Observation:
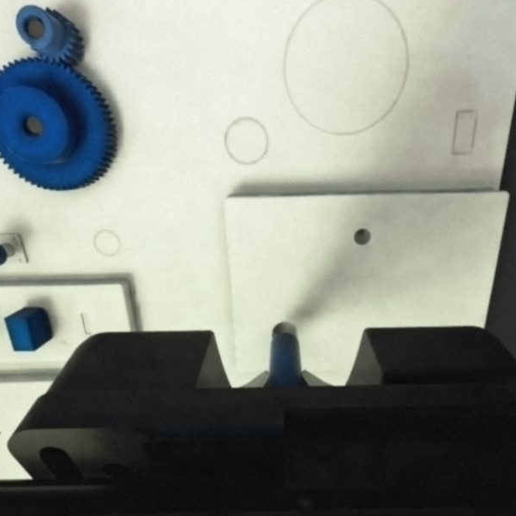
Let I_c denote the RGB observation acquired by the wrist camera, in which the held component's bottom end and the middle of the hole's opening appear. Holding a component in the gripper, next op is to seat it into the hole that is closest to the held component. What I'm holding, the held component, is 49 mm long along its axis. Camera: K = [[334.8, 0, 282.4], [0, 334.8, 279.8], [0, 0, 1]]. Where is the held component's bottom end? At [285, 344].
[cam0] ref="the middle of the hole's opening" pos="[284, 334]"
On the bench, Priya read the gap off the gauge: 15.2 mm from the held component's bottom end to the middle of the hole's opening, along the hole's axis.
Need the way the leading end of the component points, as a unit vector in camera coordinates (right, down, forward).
[0.00, -0.34, 0.94]
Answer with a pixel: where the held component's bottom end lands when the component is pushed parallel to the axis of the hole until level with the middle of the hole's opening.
[284, 331]
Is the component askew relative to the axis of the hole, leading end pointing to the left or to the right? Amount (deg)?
0°
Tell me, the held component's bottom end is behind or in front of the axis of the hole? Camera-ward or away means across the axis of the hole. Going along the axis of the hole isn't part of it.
In front
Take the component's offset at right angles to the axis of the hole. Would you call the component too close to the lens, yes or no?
Yes
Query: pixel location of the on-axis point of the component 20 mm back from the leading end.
[285, 365]
